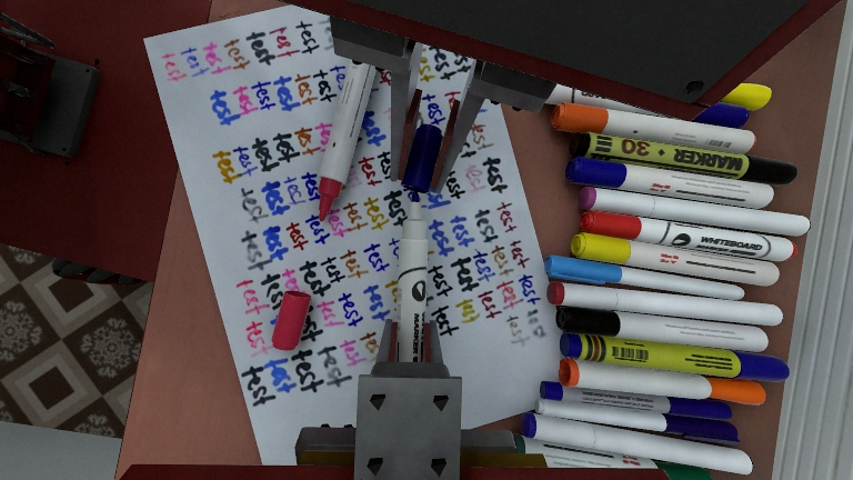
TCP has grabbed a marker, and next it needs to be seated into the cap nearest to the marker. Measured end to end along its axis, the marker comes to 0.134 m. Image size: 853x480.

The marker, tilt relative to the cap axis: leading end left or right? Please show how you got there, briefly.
Leading end at [415, 190]
50 mm back along its center line: [412, 280]
If it were straight, that would be at [392, 278]
The difference has a component of 20.3 px right
At about 1.82 px/mm, that's 20.3 / 1.82 = 11.2 mm
Its tail end leans asin(11.2 / 50) = 13° that way, so its leading end points left
So: left

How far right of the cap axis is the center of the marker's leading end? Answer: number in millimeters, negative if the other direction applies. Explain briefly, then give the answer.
Leading end at [415, 190], cap at [414, 189]
Gap along the axis ≈ 0.3 mm
Pushed straight in, it lands at [415, 189]
Its miss has a component of 1.1 px right
Scale that way ≈ 1.83 px/mm
Offset = 1.1 / 1.83 = 0.6 mm
So: 0.6

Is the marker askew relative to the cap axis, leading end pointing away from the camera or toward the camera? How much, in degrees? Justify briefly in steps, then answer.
If it were straight, the marker would be seen about 81° from end-on
It's seen about 84° from end-on
Its tail end leans 84 - 81 = 3° away from the camera, so its leading end points toward the camera
So: toward, 3°

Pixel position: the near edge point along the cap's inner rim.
[415, 187]

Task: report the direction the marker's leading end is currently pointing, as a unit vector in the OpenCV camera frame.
[0.04, -1.00, -0.04]

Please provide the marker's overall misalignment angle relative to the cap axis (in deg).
13°

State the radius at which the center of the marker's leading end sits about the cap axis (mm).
1.2 mm
